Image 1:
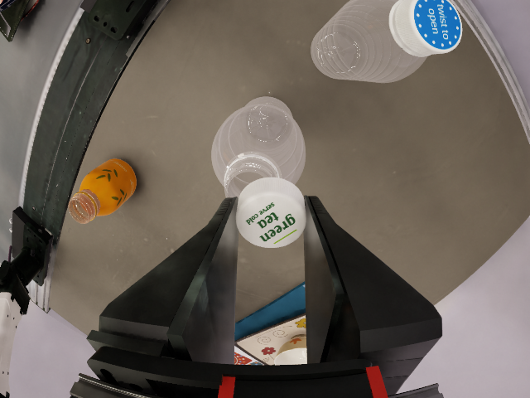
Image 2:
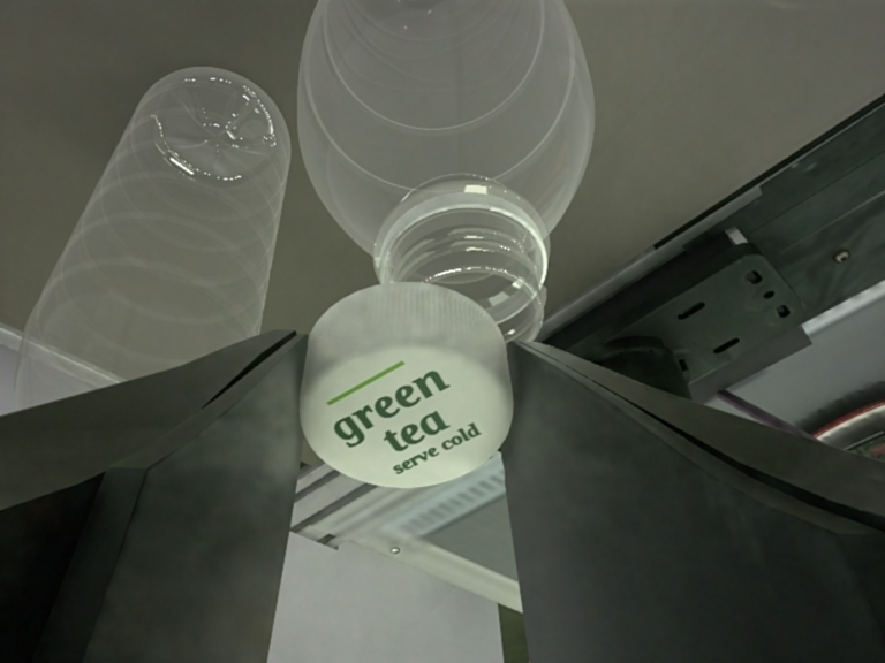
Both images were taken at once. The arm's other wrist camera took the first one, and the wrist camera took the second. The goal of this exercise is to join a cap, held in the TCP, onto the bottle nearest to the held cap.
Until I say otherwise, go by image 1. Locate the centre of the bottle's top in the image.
[249, 192]

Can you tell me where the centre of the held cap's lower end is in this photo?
[271, 206]

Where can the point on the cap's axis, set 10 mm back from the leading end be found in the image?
[271, 220]

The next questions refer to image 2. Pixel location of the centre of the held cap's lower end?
[406, 363]

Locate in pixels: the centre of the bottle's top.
[469, 322]

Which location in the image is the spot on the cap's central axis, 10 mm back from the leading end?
[407, 410]

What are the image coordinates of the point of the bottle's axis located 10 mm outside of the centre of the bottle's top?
[475, 367]

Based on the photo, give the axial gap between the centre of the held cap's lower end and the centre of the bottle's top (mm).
10.9 mm

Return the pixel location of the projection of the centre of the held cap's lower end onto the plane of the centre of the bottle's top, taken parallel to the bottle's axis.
[405, 313]

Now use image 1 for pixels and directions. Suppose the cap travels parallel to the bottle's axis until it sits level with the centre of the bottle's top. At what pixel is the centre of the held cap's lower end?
[271, 196]

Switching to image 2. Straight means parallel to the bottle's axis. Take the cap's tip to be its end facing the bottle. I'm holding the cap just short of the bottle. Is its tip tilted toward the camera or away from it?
Away from the camera.

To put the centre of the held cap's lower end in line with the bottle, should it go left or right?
Right

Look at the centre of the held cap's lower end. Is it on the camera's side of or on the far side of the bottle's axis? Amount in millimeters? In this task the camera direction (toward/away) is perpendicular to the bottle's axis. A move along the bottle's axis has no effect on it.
Camera's side, 3.2 mm

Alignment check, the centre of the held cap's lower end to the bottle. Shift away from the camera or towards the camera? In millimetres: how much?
Away, 3.2 mm

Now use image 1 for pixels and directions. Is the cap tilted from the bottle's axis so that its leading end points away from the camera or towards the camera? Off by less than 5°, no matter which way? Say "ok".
Towards
